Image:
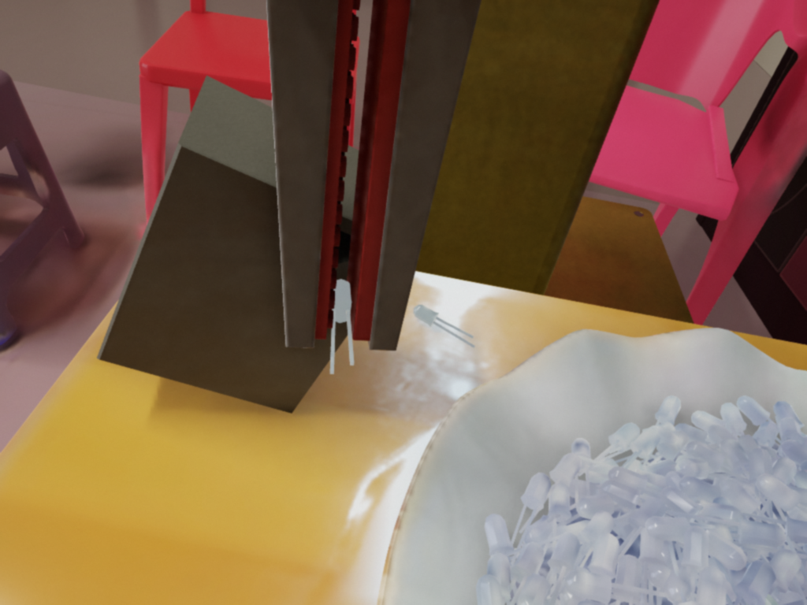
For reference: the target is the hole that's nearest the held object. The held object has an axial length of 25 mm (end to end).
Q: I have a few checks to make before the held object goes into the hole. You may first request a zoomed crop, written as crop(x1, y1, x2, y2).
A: crop(180, 50, 520, 390)
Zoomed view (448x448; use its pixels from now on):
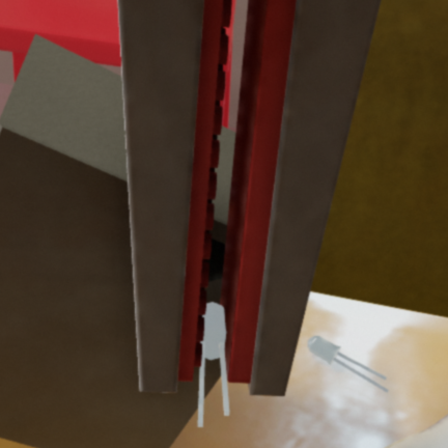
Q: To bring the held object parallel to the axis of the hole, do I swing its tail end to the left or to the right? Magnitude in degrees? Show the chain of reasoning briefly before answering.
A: Leading end at (211, 309)
20 mm back along its center line: (212, 397)
If it were straight, that would be at (213, 408)
The difference has a component of 0.8 px to the left
At about 7.84 px/mm, that's 0.8 / 7.84 = 0.1 mm
Its tail end leans asin(0.1 / 20) = 0° that way
Answer: 0 degrees
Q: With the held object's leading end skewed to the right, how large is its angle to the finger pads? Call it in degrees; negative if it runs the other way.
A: +2
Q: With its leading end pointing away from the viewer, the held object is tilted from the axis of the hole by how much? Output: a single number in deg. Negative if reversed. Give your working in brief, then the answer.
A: Leading end at (211, 309)
20 mm back along its center line: (212, 397)
If it were straight, that would be at (213, 408)
The difference has a component of 10.4 px toward the viewer
At about 5.41 px/mm, that's 10.4 / 5.41 = 1.9 mm
Its tail end leans asin(1.9 / 20) = 5° that way, so its leading end points away from the viewer
Answer: +5
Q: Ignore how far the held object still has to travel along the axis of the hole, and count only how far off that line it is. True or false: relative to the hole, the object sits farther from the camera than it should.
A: False
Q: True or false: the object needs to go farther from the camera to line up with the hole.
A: True
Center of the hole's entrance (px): (209, 260)
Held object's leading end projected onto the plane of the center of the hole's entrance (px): (210, 229)
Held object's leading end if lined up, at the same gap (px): (210, 341)
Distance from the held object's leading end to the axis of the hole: 6.4 mm
